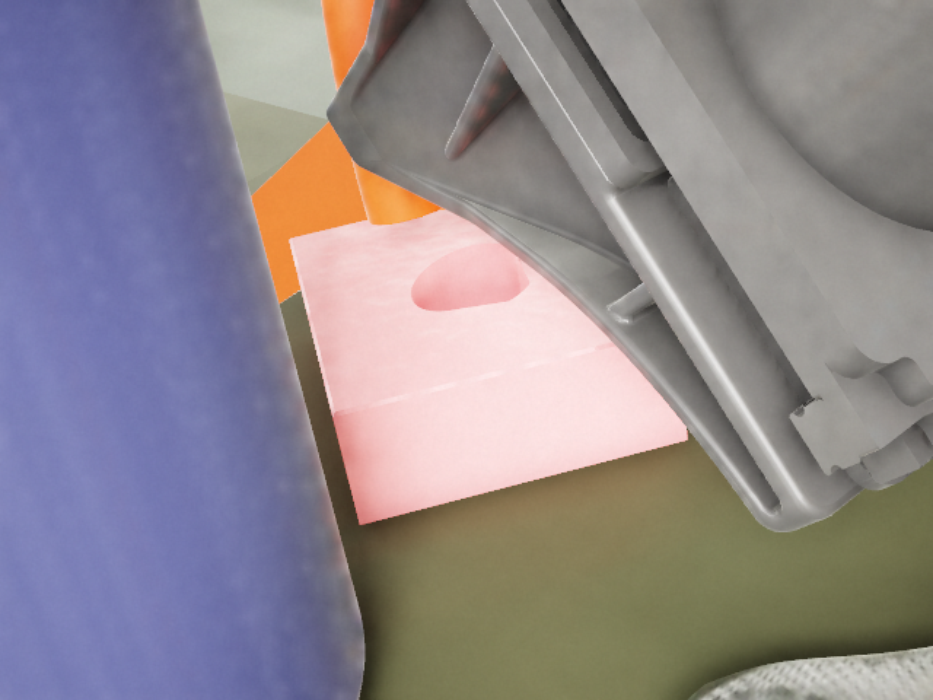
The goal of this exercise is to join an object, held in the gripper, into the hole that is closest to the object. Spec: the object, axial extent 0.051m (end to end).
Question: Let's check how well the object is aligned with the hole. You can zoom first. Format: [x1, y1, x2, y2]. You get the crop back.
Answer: [280, 90, 620, 430]
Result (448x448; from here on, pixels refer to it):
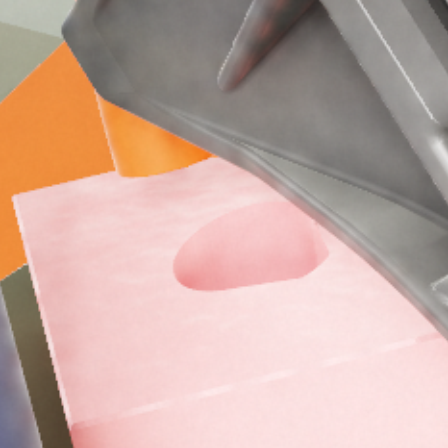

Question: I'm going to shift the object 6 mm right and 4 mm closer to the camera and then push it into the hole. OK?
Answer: No. Tilt the object's rear end 3 deg right and 15 deg closer to the camera, pivoting on its bottom. Then make that move, and push it straight in.

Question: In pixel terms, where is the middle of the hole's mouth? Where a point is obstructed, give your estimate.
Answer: (249, 246)

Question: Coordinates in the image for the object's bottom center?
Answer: (187, 152)

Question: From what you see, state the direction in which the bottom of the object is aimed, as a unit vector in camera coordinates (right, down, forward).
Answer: [0.22, 0.92, 0.33]

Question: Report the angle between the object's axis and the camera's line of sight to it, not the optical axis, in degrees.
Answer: 77 deg

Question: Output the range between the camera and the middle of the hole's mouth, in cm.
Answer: 29.2 cm

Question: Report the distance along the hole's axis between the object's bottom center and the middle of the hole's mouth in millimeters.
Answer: 15 mm

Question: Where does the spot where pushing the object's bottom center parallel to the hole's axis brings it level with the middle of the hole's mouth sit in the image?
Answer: (204, 242)
